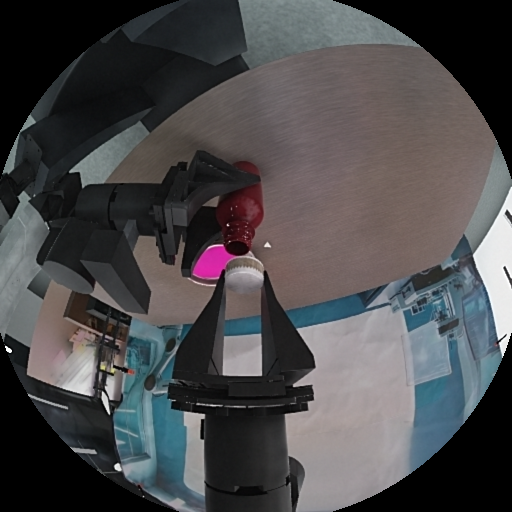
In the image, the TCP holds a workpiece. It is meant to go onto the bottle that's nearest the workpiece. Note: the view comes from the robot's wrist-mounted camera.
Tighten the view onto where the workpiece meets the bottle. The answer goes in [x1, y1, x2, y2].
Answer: [180, 210, 280, 310]
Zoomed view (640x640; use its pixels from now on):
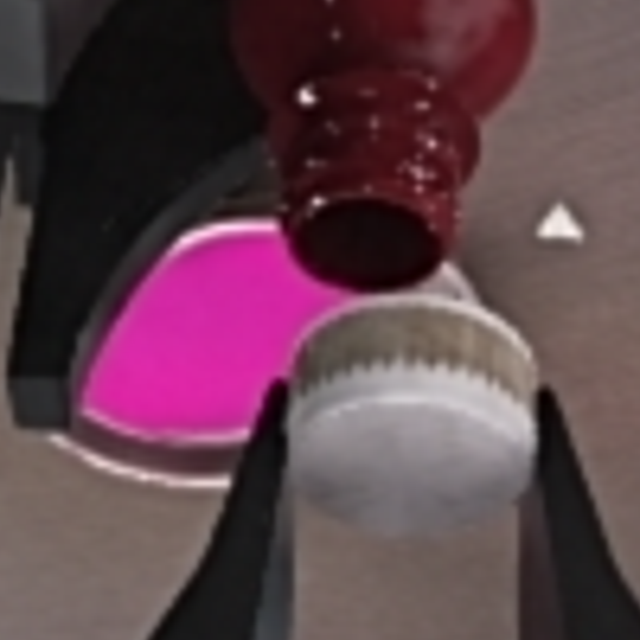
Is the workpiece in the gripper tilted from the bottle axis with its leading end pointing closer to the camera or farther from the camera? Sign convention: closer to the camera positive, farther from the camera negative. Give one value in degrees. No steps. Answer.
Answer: -6
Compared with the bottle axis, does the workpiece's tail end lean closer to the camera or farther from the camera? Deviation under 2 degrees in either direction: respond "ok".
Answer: Closer
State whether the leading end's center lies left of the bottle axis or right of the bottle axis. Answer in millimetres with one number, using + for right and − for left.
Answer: +7
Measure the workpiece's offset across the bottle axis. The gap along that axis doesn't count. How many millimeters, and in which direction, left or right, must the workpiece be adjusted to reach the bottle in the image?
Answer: 7 mm, left
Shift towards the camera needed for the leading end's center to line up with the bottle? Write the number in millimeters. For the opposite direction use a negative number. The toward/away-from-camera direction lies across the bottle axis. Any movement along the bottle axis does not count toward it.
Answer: -11
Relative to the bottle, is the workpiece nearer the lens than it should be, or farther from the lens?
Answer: Nearer
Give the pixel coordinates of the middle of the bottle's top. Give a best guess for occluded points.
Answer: (366, 247)
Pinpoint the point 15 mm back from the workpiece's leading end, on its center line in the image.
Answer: (407, 475)
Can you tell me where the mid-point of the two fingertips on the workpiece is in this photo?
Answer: (420, 416)
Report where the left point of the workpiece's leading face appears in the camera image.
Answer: (290, 368)
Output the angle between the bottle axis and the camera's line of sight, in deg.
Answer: 51 degrees
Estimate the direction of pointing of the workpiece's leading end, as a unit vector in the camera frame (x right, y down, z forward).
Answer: [-0.01, -0.74, 0.68]
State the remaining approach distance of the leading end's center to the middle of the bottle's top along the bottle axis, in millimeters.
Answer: 28 mm
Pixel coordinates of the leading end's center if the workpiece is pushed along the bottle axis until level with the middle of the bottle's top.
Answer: (417, 201)
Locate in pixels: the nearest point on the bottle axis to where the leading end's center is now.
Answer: (356, 416)
